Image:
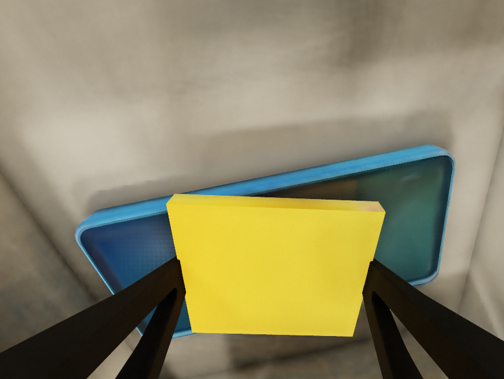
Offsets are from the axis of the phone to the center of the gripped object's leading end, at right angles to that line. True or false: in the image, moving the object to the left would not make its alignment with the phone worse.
False
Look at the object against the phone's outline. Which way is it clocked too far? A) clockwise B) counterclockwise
A
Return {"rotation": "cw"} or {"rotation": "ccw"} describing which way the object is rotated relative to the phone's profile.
{"rotation": "cw"}
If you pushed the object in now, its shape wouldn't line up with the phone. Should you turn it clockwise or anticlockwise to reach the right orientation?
Turn it anticlockwise.
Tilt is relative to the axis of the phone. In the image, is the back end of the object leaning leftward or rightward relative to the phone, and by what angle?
Leftward, 7°
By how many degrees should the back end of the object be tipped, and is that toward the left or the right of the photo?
7°, toward the right.
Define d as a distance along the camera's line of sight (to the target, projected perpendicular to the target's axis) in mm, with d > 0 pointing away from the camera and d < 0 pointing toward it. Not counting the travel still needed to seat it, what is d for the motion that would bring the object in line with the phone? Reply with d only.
2
